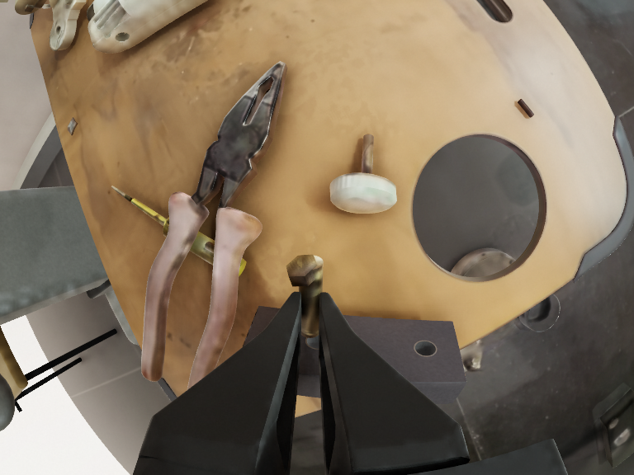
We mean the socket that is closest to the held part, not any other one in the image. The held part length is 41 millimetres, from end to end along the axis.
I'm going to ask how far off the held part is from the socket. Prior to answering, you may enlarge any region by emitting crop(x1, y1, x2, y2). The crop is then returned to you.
crop(240, 250, 370, 380)
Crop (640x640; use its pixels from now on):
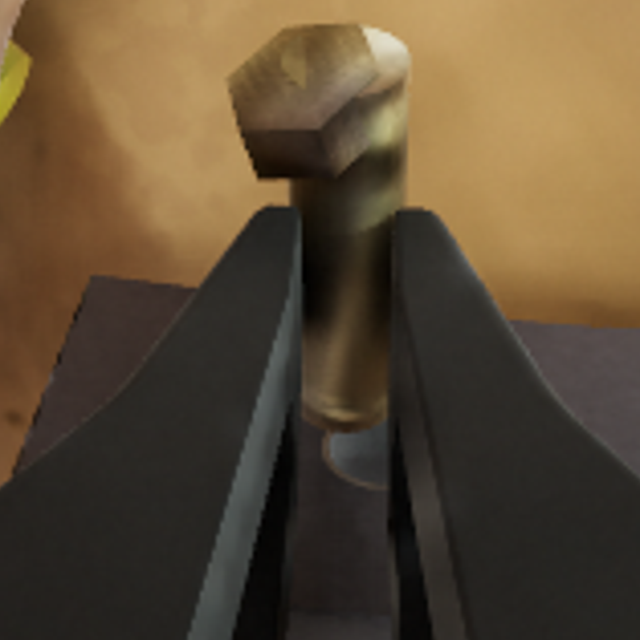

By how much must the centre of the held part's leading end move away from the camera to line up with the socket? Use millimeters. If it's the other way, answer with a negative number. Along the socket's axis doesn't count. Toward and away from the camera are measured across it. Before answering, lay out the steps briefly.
Leading end at (344, 405), socket at (383, 448)
Gap along the axis ≈ 8.7 mm
Pushed straight in, it lands at (345, 465)
Its miss has a component of 17.7 px towards the camera
Scale that way ≈ 8.38 px/mm
Offset = 17.7 / 8.38 = 2.1 mm
Answer: 2.1

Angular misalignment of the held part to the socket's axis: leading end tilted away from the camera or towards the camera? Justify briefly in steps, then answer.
Leading end at (344, 405)
30 mm back along its center line: (338, 162)
If it were straight, that would be at (340, 142)
The difference has a component of 19.9 px towards the camera
At about 8.68 px/mm, that's 19.9 / 8.68 = 2.3 mm
Its tail end leans asin(2.3 / 30) = 4° that way, so its leading end points away from the camera
Answer: away

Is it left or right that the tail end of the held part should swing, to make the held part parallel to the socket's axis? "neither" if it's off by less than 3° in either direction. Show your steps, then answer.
Leading end at (344, 405)
30 mm back along its center line: (338, 162)
If it were straight, that would be at (340, 142)
The difference has a component of 1.9 px left
At about 13.68 px/mm, that's 1.9 / 13.68 = 0.1 mm
Its tail end leans asin(0.1 / 30) = 0° that way
Answer: neither

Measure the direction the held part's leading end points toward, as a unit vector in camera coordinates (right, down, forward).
[0.00, 0.81, 0.59]
